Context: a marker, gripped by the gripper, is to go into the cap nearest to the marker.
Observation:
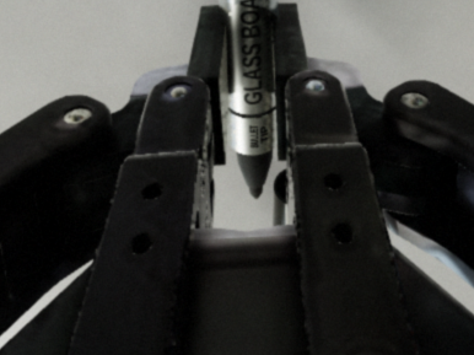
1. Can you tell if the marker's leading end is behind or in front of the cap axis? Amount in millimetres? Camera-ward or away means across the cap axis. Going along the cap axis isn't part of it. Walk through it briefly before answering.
Leading end at [256, 197], cap at [296, 185]
Gap along the axis ≈ 17.7 mm
Pushed straight in, it lands at [258, 238]
Its miss has a component of 50.9 px toward the viewer
Scale that way ≈ 2.78 px/mm
Offset = 50.9 / 2.78 = 18.3 mm
Answer: 18.3 mm in front
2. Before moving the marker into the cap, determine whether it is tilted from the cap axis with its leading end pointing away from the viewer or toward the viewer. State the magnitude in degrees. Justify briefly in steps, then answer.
If it were straight, the marker would be seen about 39° from end-on
It's seen about 42° from end-on
Its rear end leans 42 - 39 = 3° away from the viewer, so its leading end points toward the viewer
Answer: 3 degrees toward
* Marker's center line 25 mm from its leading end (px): [253, 130]
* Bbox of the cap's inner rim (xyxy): [276, 169, 316, 203]
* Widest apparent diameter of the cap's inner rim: 40 px
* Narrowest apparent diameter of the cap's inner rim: 34 px
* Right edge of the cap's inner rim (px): [316, 184]
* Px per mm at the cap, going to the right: 2.9
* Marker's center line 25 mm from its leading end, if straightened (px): [253, 134]
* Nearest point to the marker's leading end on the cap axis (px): [295, 146]
